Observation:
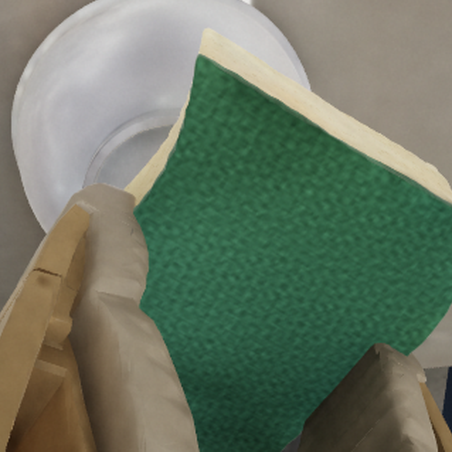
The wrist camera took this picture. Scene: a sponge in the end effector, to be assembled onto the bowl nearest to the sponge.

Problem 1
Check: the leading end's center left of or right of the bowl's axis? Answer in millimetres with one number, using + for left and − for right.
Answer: -11.4
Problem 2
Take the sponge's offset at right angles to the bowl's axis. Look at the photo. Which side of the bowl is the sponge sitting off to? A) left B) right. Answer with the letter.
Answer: B
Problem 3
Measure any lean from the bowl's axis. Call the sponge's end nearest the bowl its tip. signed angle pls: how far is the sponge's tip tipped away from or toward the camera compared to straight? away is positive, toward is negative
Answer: -4°
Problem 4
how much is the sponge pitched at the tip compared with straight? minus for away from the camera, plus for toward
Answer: +4°
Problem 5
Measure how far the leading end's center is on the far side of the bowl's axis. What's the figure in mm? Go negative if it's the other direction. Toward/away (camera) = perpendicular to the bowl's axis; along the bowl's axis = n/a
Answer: 4.6
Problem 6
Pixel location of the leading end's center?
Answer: (222, 261)
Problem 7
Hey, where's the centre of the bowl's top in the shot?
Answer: (174, 202)
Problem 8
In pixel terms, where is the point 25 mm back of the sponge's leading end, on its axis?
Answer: (219, 328)
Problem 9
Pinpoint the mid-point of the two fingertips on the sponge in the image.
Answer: (223, 284)
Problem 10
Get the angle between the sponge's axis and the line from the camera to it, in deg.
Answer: 36°
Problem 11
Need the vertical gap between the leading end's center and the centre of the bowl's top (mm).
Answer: 31.3 mm
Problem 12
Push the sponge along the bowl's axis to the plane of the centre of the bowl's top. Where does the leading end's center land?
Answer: (211, 209)
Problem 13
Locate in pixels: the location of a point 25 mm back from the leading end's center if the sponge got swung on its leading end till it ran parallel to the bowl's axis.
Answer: (235, 320)
